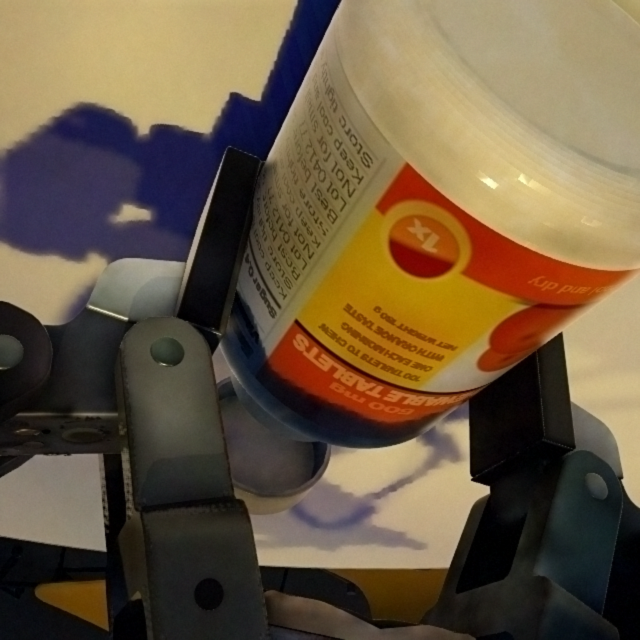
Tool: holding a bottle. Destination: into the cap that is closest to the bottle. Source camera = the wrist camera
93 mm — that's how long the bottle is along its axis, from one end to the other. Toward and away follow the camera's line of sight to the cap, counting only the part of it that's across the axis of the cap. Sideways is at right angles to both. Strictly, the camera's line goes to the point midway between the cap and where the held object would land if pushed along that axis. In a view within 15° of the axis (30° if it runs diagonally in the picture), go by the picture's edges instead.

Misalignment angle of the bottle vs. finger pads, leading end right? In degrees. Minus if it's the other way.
-1
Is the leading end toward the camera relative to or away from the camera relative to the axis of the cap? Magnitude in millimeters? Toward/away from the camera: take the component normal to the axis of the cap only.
Toward, 4.5 mm
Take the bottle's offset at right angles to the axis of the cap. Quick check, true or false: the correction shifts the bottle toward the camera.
False
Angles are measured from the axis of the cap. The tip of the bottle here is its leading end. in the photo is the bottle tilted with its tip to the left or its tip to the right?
left
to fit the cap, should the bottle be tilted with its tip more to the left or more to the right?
right
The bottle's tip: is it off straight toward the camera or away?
Away, by 6°.
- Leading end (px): (299, 372)
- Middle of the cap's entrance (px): (266, 430)
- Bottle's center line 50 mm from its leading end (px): (403, 246)
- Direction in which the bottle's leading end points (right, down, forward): [-0.39, 0.51, 0.76]
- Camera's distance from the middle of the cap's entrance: 18.2 cm
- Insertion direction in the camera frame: [-0.37, 0.62, 0.70]
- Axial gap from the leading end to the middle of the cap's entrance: 33.6 mm
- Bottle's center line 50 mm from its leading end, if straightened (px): (393, 220)
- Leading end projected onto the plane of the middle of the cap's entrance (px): (257, 441)
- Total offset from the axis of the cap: 4.5 mm
